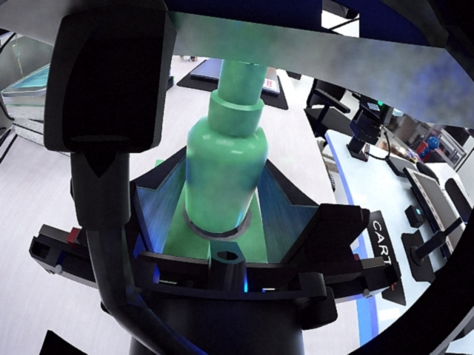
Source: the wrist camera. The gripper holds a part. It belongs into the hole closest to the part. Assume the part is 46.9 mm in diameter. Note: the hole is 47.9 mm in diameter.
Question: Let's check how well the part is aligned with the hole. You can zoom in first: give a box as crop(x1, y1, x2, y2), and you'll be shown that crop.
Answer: crop(80, 20, 330, 270)
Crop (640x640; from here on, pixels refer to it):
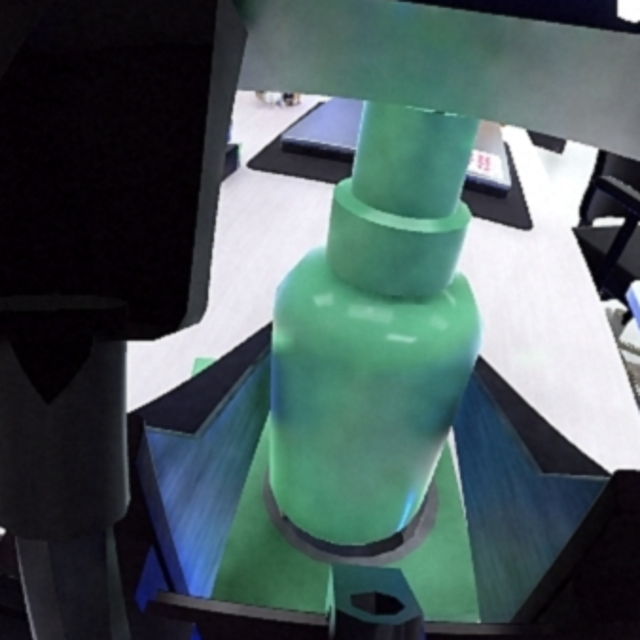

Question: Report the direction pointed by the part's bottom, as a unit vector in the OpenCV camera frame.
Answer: [-0.19, 0.70, 0.69]

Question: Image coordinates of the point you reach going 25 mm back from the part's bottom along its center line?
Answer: (357, 427)

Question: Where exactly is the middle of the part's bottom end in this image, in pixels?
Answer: (346, 481)

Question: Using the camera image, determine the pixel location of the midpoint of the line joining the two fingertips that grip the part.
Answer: (368, 350)

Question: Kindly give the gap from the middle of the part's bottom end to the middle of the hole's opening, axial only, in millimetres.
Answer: 3

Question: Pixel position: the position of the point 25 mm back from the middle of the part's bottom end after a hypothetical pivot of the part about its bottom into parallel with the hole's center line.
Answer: (357, 427)

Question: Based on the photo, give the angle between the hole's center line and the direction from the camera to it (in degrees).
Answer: 36

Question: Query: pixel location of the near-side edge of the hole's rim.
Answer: (339, 556)

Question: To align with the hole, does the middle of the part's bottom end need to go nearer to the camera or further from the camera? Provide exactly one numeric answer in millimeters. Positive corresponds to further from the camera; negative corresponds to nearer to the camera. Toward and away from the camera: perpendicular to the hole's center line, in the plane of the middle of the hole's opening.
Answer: -1

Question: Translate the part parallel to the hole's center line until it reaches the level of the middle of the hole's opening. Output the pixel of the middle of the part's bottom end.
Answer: (346, 486)

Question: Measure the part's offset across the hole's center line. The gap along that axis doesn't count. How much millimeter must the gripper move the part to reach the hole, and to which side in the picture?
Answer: 2 mm to the right

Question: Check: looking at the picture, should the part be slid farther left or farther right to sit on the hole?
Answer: Farther right
